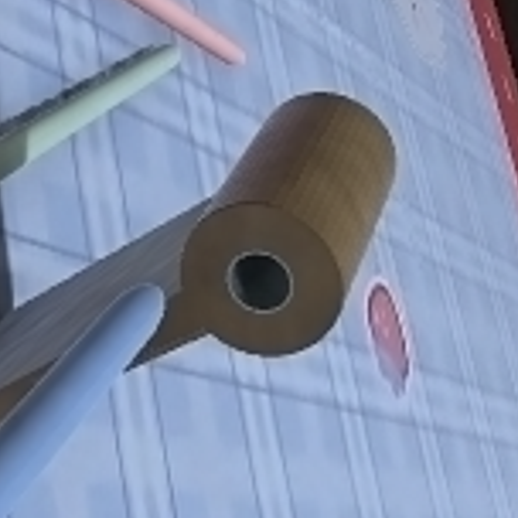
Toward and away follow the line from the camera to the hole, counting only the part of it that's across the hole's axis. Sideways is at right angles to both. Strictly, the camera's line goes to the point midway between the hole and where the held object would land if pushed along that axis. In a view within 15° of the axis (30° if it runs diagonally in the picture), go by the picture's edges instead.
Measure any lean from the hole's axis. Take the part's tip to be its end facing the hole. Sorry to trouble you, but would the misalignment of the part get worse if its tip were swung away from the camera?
No
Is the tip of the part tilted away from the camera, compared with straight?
No
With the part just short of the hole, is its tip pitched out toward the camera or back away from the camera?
Out toward the camera
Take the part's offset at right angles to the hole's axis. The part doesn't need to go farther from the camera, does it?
Yes, it does.
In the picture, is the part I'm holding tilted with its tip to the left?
No
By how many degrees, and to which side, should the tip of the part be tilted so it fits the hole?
4.2° to the left
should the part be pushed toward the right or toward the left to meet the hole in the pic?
toward the right
